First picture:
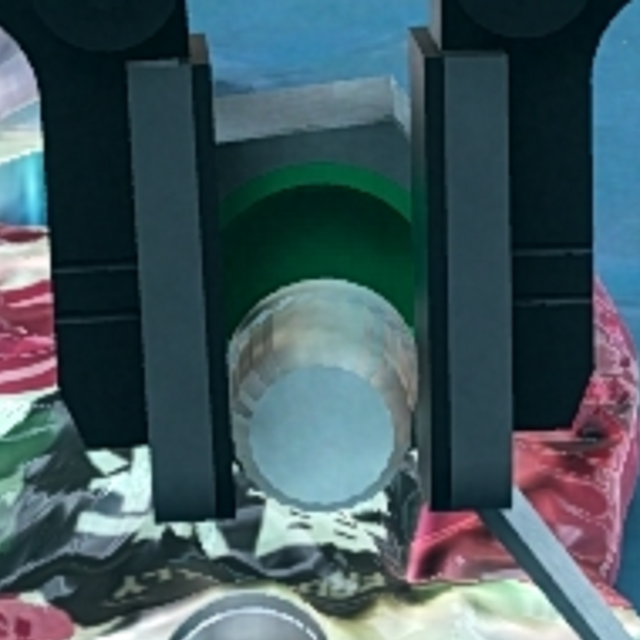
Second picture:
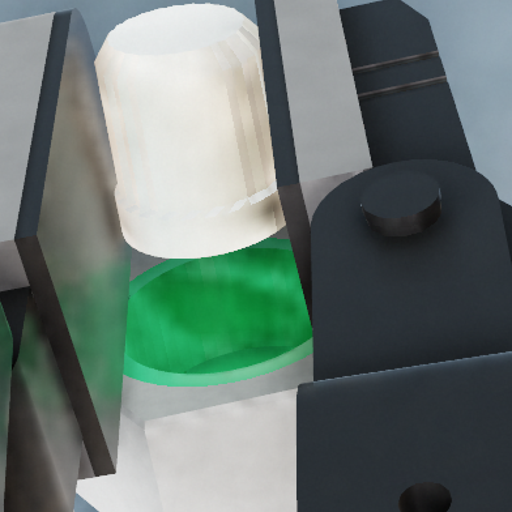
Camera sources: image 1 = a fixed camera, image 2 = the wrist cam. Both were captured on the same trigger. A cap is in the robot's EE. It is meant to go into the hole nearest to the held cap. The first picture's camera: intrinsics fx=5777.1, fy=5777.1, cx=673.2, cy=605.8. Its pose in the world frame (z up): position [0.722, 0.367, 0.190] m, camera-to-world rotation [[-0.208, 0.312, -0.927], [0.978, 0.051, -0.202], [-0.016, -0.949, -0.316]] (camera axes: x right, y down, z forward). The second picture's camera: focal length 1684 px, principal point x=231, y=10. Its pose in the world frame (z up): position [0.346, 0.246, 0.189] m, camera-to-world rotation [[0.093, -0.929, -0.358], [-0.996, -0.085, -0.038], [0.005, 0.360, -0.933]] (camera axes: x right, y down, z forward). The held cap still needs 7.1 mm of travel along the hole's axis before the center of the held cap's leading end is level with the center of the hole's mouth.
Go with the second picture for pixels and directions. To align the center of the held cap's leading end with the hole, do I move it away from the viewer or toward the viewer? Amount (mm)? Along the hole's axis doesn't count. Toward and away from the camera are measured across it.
toward, 4 mm
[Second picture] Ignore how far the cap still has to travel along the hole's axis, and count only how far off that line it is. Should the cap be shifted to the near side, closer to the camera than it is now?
Yes
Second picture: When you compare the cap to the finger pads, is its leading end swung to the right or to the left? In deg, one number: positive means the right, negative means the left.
-3
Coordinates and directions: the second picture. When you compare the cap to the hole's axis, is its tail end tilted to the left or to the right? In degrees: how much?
right, 1°
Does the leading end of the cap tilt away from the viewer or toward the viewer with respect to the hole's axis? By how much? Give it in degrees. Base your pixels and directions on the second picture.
toward, 1°
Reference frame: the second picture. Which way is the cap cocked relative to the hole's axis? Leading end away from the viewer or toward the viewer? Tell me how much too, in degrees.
toward, 1°
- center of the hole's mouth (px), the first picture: x=317, y=297
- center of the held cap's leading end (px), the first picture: x=321, y=369
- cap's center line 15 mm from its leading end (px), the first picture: x=320, y=424
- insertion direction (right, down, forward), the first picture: [-0.06, -0.31, 0.95]
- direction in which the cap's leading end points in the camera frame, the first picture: [-0.05, -0.34, 0.94]
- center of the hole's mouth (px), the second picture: x=228, y=307
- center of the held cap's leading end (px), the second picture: x=212, y=213
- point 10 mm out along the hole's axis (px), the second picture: x=207, y=207
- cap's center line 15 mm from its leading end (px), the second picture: x=182, y=57
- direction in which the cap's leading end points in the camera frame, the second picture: [0.17, 0.93, 0.34]
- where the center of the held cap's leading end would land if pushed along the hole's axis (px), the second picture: x=226, y=283
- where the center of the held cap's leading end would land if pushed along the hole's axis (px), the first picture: x=321, y=346
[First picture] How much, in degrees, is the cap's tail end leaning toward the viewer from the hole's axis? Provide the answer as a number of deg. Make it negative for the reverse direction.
-1
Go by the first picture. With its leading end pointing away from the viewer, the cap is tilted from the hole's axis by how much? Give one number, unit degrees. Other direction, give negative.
-1
